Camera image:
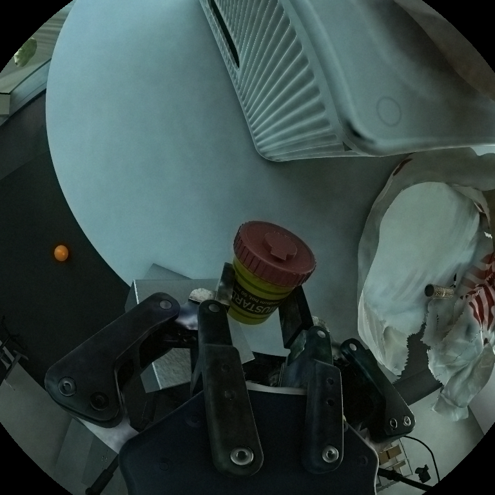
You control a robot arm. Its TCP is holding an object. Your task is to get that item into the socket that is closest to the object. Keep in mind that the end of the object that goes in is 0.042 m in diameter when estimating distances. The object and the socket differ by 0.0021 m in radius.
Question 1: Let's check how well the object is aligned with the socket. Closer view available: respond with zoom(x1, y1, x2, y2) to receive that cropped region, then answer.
zoom(150, 190, 390, 430)
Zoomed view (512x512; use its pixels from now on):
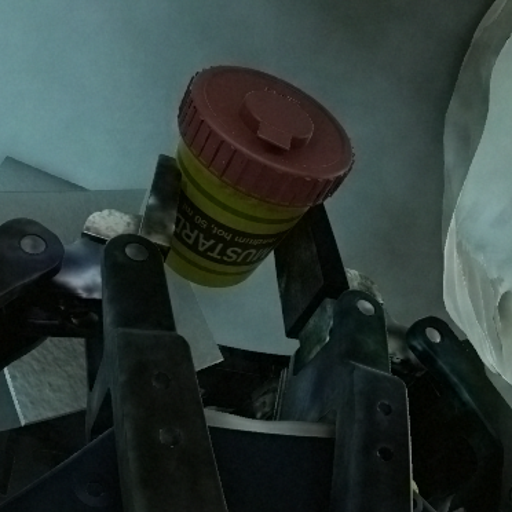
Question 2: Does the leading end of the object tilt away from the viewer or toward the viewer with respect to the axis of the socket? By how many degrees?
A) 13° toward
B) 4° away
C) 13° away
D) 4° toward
B
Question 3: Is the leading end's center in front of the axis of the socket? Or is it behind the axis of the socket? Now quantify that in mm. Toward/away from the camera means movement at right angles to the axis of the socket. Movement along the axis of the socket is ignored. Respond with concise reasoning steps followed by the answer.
Leading end at (204, 242), socket at (127, 298)
Gap along the axis ≈ 36.6 mm
Pushed straight in, it lands at (150, 283)
Its miss has a component of 28.3 px away from the viewer
Scale that way ≈ 2.09 px/mm
Offset = 28.3 / 2.09 = 13.5 mm
Final answer: behind, 13.5 mm
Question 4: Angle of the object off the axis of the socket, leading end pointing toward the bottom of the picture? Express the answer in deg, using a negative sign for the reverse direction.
15
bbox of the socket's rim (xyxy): [68, 243, 179, 358]
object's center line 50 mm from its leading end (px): (269, 126)
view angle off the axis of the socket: 35°
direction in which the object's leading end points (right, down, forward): [-0.35, 0.78, 0.52]
